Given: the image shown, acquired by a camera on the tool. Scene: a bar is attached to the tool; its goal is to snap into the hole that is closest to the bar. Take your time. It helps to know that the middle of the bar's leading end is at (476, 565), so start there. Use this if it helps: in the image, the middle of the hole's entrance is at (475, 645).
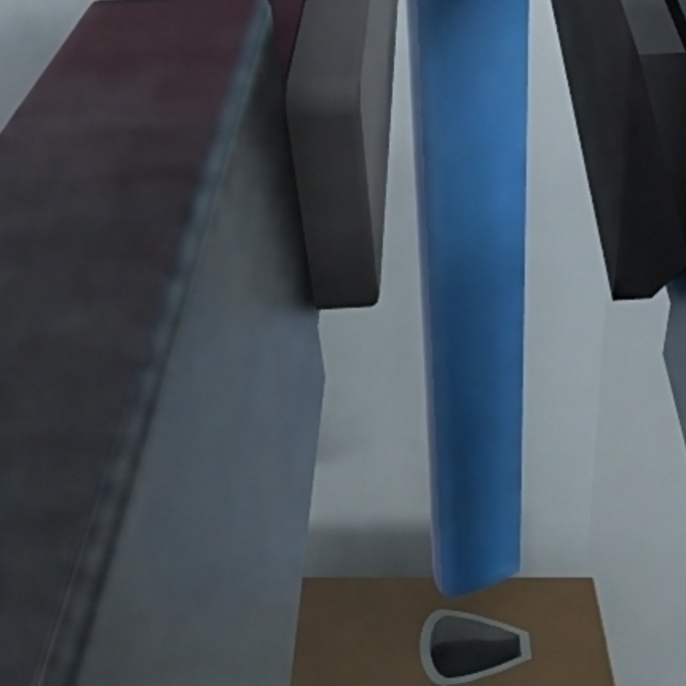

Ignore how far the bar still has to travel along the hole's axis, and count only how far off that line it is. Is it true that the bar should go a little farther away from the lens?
Yes
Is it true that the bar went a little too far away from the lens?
No
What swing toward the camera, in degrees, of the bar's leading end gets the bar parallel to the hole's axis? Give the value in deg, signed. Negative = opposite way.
+14
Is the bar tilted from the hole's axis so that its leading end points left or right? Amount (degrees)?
right, 4 degrees
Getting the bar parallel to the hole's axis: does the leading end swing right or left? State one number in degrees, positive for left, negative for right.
+4
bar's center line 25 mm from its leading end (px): (474, 456)
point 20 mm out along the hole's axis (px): (486, 541)
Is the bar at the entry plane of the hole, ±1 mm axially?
no
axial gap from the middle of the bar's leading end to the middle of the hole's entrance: 24.9 mm
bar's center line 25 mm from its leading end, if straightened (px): (492, 419)
